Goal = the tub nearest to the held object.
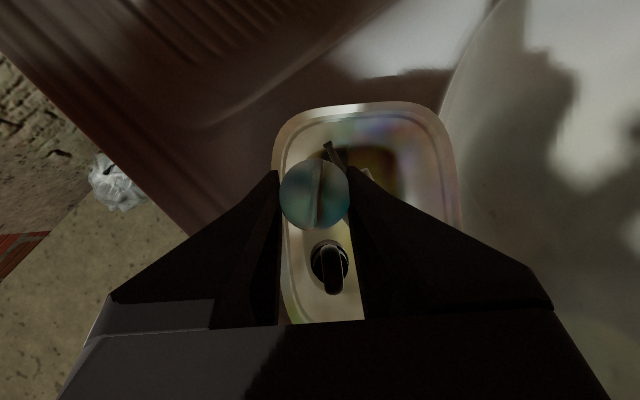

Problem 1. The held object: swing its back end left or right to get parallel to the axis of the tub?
left
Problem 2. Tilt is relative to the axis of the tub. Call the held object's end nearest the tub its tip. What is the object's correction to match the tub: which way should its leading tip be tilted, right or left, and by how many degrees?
Right, 4 degrees
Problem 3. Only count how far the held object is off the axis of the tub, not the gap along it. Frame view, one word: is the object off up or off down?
up
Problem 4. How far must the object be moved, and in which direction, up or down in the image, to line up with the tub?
11.2 mm down
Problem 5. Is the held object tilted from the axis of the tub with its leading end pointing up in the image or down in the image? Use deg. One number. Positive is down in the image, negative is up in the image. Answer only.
4
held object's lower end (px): (313, 197)
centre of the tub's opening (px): (369, 222)
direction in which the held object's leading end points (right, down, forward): [-0.10, 0.10, 0.99]
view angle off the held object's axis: 8 degrees
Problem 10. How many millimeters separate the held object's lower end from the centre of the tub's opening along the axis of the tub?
Hard to tell from nearly end-on: about 24 to 41 mm. A side view would settle it.
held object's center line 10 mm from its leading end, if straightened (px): (313, 196)
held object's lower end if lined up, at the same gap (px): (381, 225)
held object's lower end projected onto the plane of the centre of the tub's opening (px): (313, 199)
